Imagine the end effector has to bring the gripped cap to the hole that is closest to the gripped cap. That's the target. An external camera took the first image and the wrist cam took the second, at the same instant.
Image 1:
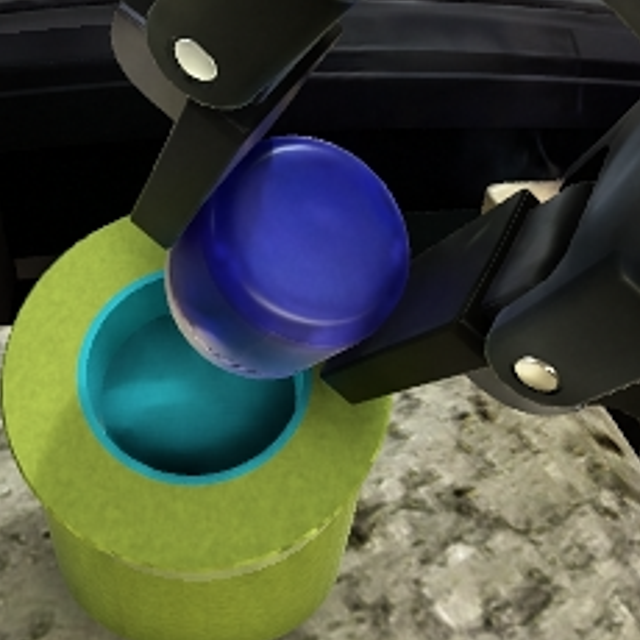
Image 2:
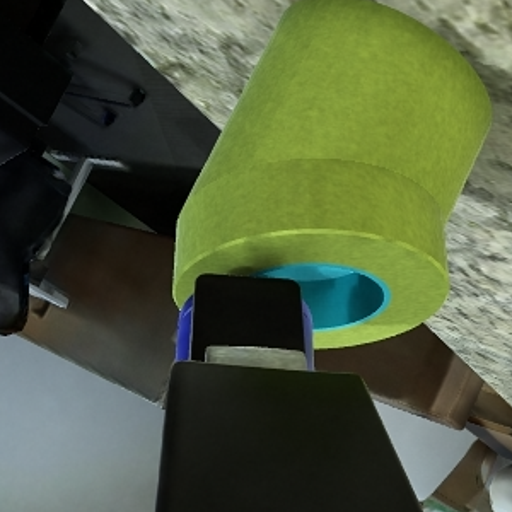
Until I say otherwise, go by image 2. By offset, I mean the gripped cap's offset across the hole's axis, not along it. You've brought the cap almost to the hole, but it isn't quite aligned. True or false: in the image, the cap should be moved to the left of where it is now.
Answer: False

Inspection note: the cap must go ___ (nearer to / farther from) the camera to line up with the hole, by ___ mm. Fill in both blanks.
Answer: Farther from, 4.1 mm

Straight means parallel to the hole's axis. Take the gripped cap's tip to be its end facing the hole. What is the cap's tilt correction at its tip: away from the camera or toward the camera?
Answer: The tip needs 20° toward the camera.
